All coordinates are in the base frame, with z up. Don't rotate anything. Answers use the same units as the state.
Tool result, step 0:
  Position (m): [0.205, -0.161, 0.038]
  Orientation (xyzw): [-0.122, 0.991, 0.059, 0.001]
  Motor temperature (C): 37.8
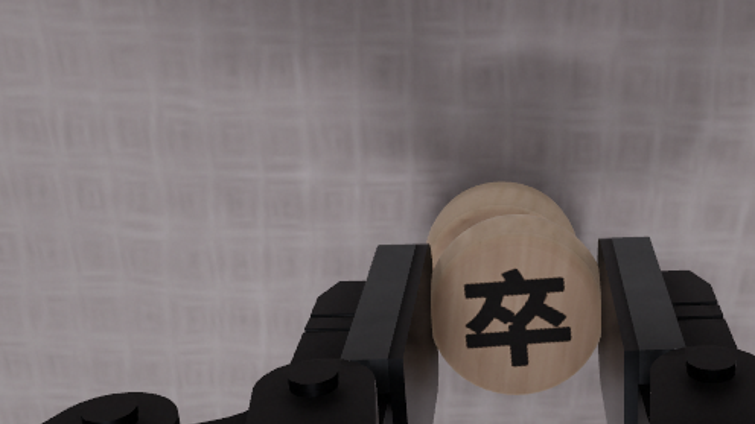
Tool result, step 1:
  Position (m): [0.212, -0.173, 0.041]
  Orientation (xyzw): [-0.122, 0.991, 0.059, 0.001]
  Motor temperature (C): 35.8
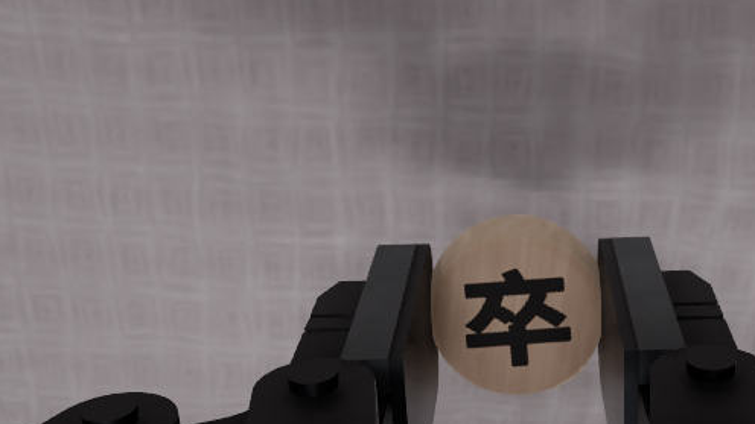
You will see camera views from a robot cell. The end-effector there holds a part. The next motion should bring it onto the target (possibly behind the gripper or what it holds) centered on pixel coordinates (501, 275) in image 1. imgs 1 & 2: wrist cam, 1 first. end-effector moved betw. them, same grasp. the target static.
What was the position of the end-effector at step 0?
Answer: [0.205, -0.161, 0.038]
